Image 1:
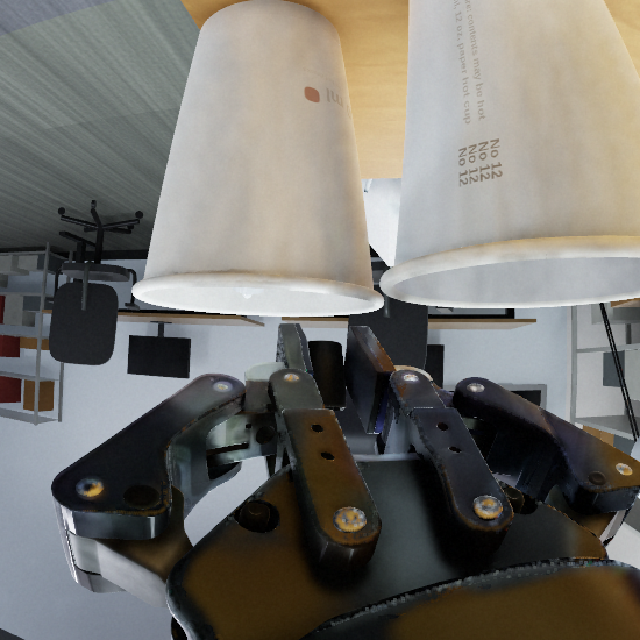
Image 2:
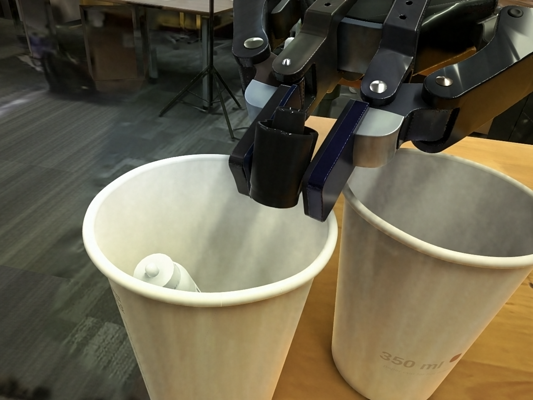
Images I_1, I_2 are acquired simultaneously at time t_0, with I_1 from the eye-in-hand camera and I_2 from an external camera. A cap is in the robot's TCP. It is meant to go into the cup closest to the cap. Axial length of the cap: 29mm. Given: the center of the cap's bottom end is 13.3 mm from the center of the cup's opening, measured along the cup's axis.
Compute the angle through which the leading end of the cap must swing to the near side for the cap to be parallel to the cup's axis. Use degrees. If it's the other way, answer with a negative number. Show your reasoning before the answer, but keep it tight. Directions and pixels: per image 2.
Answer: If it were straight, the cap would be seen about 58° from end-on
It's seen about 69° from end-on
Its rear end leans 69 - 58 = 11° to the far side, so its leading end points to the near side
Final answer: -11
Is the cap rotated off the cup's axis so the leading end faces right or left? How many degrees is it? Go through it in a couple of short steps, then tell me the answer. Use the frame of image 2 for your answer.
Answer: Leading end at [273, 198]
20 mm back along its center line: [285, 138]
If it were straight, that would be at [279, 141]
The difference has a component of 6.9 px right
At about 3.36 px/mm, that's 6.9 / 3.36 = 2.1 mm
Its rear end leans asin(2.1 / 20) = 6° that way, so its leading end points left
Final answer: 6 degrees left
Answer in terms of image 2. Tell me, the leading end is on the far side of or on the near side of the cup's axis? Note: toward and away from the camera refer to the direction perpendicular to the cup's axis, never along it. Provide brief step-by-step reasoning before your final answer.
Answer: Image 2: leading end at [273, 198], cup at [216, 207]
Image 1: leading end at [320, 344], cup at [258, 304]
Let g be the gap along the axis, d the offset away from image 2's camera, and s the offset to the right in image 2
s ≈ 19.2 mm
In image 2 it looks 3.0 mm out along the axis: 0.83 g + 0.55 d - 0.04 s = 3.0
In image 1 it looks 13.6 mm out along the axis: 0.99 g - 0.09 d - 0.05 s = 13.6
Solving: g = 13.5 mm, d = -13.5 mm
Final answer: Near side
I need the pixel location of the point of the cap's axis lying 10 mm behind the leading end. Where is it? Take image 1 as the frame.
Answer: [320, 372]
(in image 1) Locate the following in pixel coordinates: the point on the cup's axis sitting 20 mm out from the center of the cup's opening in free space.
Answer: [255, 360]
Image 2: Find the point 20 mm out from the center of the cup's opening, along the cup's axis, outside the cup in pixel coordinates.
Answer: [217, 157]
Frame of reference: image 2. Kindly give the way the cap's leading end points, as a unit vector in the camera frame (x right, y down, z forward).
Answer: [-0.18, 0.91, 0.36]
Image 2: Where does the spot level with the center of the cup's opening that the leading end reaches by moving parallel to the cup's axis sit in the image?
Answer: [270, 232]
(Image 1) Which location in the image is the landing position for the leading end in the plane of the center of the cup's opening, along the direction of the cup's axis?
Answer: [321, 308]
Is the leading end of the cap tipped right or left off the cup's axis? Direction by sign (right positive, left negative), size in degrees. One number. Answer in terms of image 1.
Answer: -1
